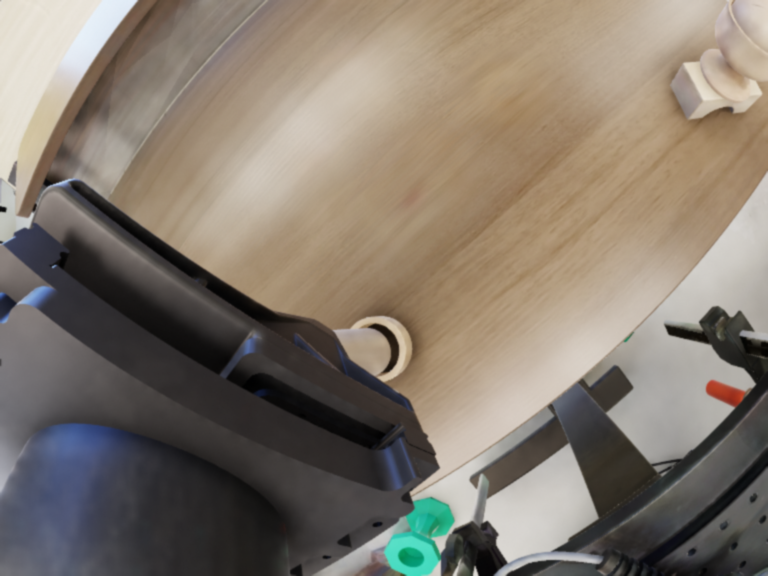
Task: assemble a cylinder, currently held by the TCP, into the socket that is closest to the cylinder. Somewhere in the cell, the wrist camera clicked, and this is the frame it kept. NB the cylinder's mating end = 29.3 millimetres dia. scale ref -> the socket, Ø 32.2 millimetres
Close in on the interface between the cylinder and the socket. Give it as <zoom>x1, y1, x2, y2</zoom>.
<zoom>320, 300, 440, 420</zoom>
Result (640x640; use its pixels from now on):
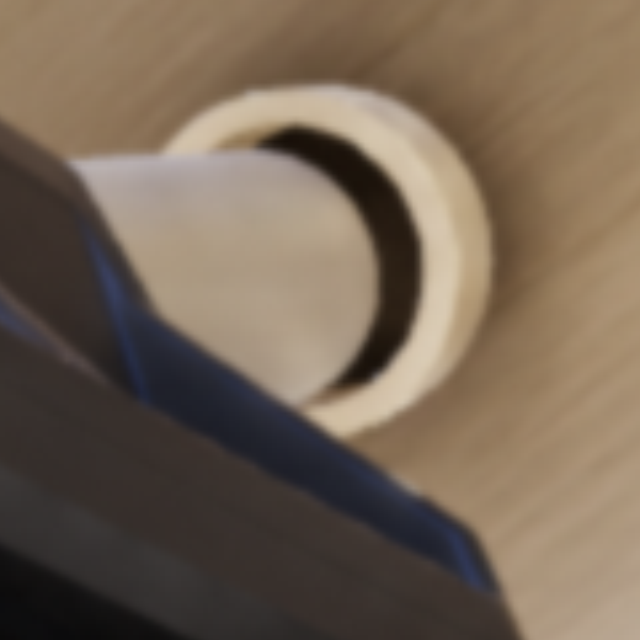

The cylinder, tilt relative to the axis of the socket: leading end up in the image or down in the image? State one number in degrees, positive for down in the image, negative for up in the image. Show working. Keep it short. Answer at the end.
Leading end at (257, 278)
20 mm back along its center line: (187, 294)
If it were straight, that would be at (186, 299)
The difference has a component of 4.3 px up in the image
At about 9.53 px/mm, that's 4.3 / 9.53 = 0.5 mm
Its tail end leans asin(0.5 / 20) = 1° that way, so its leading end points down in the image
Final answer: 1

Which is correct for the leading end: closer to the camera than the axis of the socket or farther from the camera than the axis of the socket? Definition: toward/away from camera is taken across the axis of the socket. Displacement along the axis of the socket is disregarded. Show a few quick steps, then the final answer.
Leading end at (257, 278), socket at (286, 267)
Gap along the axis ≈ 0.5 mm
Pushed straight in, it lands at (259, 277)
Its miss has a component of 28.6 px farther from the camera
Scale that way ≈ 8.1 px/mm
Offset = 28.6 / 8.1 = 3.5 mm
Final answer: farther

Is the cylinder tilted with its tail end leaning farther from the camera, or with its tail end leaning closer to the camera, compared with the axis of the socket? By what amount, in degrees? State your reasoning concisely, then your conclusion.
If it were straight, the cylinder would be seen about 23° from end-on
It's seen about 22° from end-on
Its tail end leans 23 - 22 = 1° closer to the camera, so its leading end points farther from the camera
Final answer: closer, 1 deg
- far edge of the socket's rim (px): (161, 303)
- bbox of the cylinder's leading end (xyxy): [141, 150, 380, 404]
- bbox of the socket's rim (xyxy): [156, 124, 422, 407]
